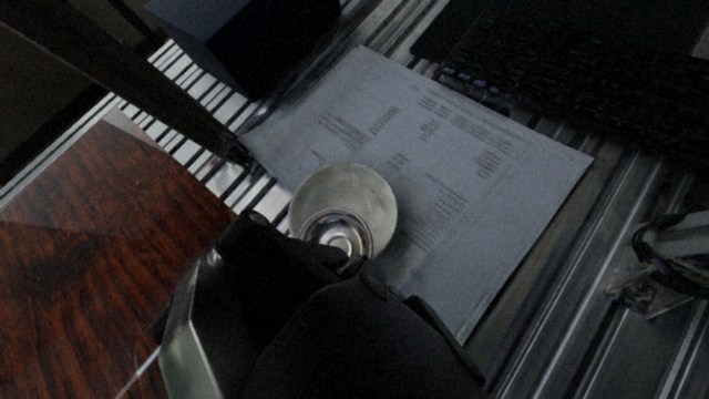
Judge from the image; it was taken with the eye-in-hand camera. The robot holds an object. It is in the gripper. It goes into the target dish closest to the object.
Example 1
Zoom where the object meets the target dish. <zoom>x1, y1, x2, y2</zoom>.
<zoom>190, 69, 520, 399</zoom>
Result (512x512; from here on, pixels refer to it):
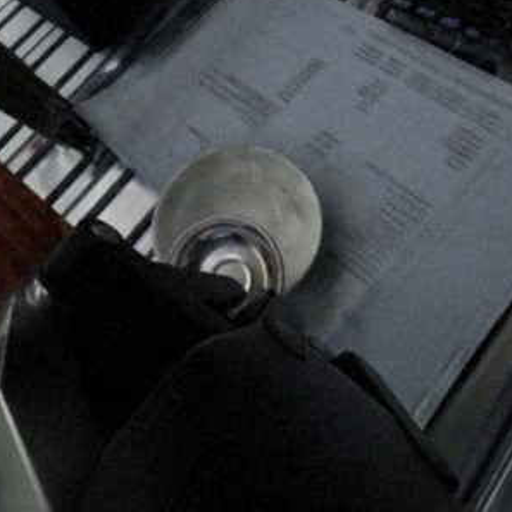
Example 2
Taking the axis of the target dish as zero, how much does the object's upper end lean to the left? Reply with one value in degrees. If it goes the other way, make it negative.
6.6
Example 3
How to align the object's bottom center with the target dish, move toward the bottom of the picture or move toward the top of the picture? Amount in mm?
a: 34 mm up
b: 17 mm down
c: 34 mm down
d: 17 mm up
a
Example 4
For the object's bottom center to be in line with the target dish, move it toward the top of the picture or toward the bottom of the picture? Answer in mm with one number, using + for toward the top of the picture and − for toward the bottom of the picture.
34
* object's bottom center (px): (230, 280)
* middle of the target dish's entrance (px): (232, 221)
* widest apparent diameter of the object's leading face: 90 px
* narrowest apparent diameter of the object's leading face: 82 px
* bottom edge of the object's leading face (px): (229, 327)
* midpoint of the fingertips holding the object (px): (264, 314)
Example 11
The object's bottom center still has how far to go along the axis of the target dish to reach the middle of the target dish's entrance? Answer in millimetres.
Can't tell exactly from this far: about 0 to 18 mm. A closer look would settle it.
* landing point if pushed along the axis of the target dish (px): (232, 281)
